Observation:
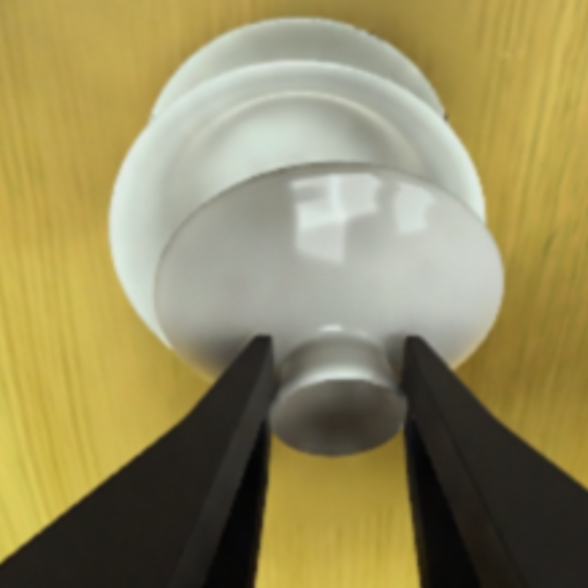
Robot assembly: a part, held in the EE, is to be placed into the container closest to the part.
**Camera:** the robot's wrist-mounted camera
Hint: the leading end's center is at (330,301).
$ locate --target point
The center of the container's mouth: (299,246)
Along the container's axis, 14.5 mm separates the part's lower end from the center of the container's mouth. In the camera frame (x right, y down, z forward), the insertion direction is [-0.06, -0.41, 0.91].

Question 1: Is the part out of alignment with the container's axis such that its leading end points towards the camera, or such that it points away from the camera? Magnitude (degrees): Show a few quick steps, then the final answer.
If it were straight, the part would be seen about 35° from end-on
It's seen about 47° from end-on
Its tail end leans 47 - 35 = 12° away from the camera, so its leading end points towards the camera
=> Towards, 12 degrees
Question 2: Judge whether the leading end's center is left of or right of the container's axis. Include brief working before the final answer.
Leading end at (330,301), container at (299,246)
Gap along the axis ≈ 14.5 mm
Pushed straight in, it lands at (327,266)
Its miss has a component of 26.8 px right
Scale that way ≈ 4.23 px/mm
Offset = 26.8 / 4.23 = 6.3 mm
=> Right
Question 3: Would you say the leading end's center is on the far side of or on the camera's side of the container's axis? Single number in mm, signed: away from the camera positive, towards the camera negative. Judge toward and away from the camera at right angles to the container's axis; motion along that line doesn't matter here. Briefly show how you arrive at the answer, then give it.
Leading end at (330,301), container at (299,246)
Gap along the axis ≈ 14.5 mm
Pushed straight in, it lands at (327,266)
Its miss has a component of 21.4 px away from the camera
Scale that way ≈ 3.65 px/mm
Offset = 21.4 / 3.65 = 5.9 mm
=> 5.9
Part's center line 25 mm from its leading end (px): (337,402)
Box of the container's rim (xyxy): [123, 74, 473, 382]
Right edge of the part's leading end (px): (500,292)
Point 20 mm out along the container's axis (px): (300,295)
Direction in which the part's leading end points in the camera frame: [-0.06, -0.59, 0.80]
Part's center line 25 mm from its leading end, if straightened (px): (337,382)
